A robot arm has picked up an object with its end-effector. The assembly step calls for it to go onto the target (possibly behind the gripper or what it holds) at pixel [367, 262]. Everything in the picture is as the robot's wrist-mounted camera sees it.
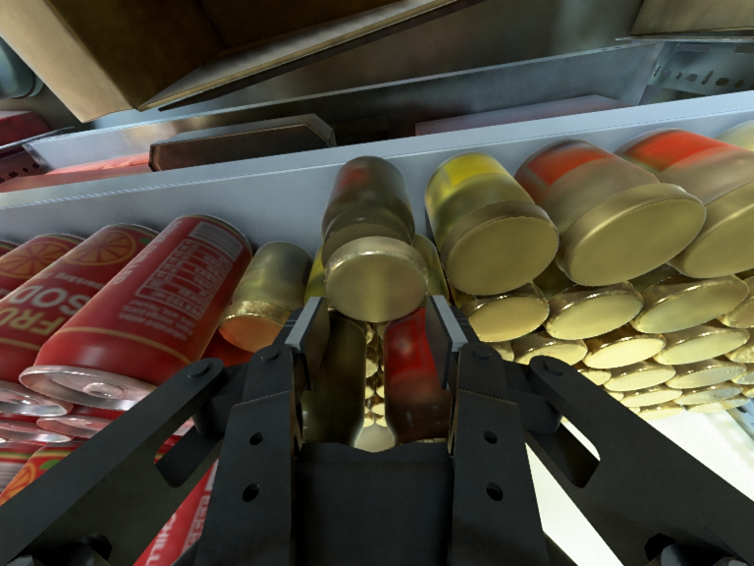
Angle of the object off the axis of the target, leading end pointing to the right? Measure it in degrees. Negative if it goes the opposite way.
-0.2
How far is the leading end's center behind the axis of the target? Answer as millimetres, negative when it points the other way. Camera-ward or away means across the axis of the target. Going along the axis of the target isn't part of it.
+10
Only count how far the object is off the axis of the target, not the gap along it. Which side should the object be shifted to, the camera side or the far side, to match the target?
The camera side, 10 mm.
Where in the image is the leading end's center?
(376, 277)
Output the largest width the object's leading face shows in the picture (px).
102 px
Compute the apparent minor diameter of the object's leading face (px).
73 px
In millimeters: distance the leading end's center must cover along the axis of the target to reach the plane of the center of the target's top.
0 mm
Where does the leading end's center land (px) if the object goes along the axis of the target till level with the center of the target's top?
(376, 277)
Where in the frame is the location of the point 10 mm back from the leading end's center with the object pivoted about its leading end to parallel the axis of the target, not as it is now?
(376, 292)
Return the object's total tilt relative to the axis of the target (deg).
0.2°
